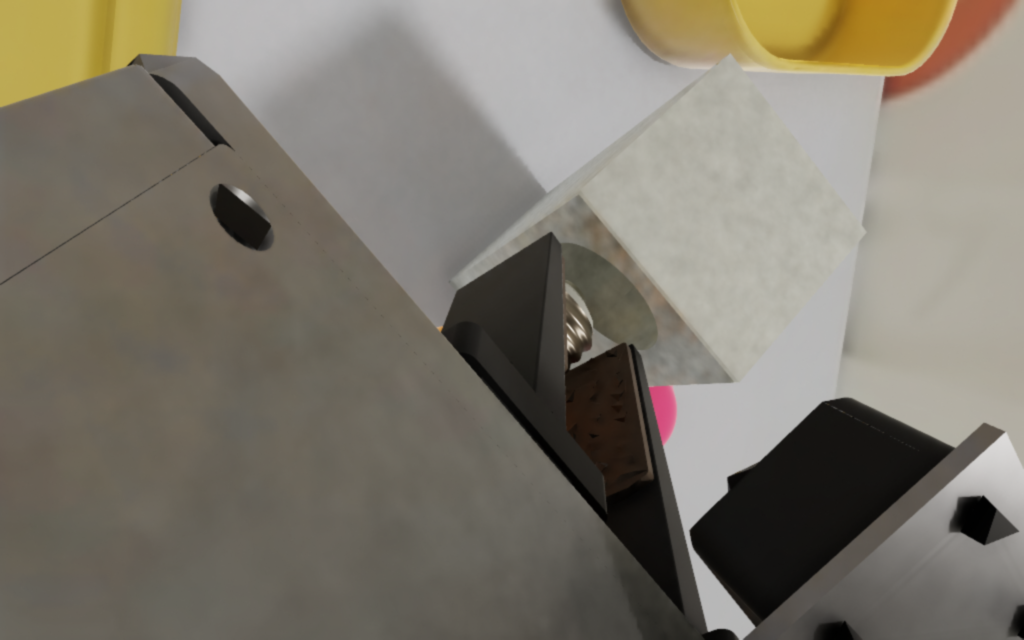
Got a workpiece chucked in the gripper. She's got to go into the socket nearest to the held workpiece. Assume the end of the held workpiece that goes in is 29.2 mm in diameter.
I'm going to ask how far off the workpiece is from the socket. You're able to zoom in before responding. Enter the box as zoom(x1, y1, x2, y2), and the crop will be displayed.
zoom(500, 120, 740, 360)
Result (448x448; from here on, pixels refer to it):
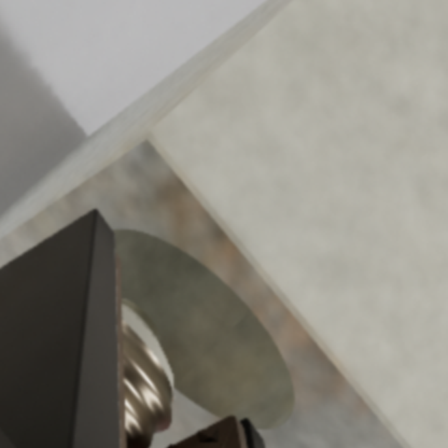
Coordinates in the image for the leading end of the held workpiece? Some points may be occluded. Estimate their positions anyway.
x=142, y=316
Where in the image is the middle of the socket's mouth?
x=188, y=332
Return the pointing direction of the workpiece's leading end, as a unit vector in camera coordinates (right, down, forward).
[0.70, -0.68, 0.23]
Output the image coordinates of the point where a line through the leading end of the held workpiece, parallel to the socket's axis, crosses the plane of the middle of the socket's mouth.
x=158, y=301
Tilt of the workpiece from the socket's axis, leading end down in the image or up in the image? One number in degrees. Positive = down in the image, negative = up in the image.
0
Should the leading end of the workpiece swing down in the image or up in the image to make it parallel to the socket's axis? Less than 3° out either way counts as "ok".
ok
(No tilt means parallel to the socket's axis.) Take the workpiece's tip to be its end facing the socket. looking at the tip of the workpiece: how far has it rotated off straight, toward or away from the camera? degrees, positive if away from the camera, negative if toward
-5°
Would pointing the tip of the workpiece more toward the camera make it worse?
Yes
